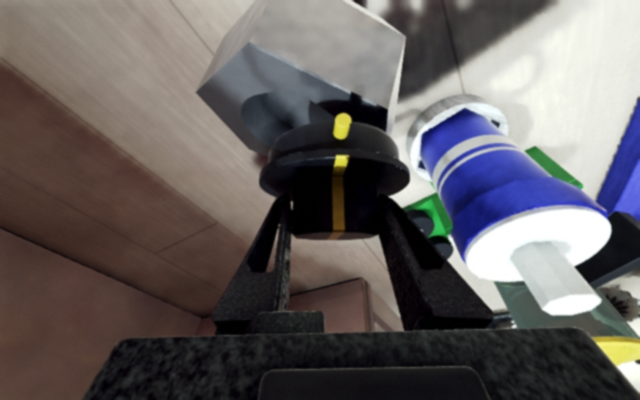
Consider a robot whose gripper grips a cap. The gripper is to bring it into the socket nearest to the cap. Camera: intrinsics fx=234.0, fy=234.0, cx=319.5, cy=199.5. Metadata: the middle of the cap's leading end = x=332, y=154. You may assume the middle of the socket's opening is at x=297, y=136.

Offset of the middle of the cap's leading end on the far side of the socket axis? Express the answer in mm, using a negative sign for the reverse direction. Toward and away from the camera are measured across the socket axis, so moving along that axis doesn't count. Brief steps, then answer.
Leading end at x=332, y=154, socket at x=297, y=136
Gap along the axis ≈ 19.2 mm
Pushed straight in, it lands at x=341, y=125
Its miss has a component of 24.5 px towards the camera
Scale that way ≈ 0.82 px/mm
Offset = 24.5 / 0.82 = 29.9 mm
Final answer: -29.9
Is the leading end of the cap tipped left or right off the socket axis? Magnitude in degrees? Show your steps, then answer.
Leading end at x=332, y=154
30 mm back along its center line: x=333, y=206
If it were straight, that would be at x=317, y=204
The difference has a component of 15.6 px right
At about 1.88 px/mm, that's 15.6 / 1.88 = 8.3 mm
Its back end leans asin(8.3 / 30) = 16° that way, so its leading end points left
Final answer: Left, 16°
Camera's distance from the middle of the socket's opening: 16.9 cm
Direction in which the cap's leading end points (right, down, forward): [0.00, -0.97, 0.25]
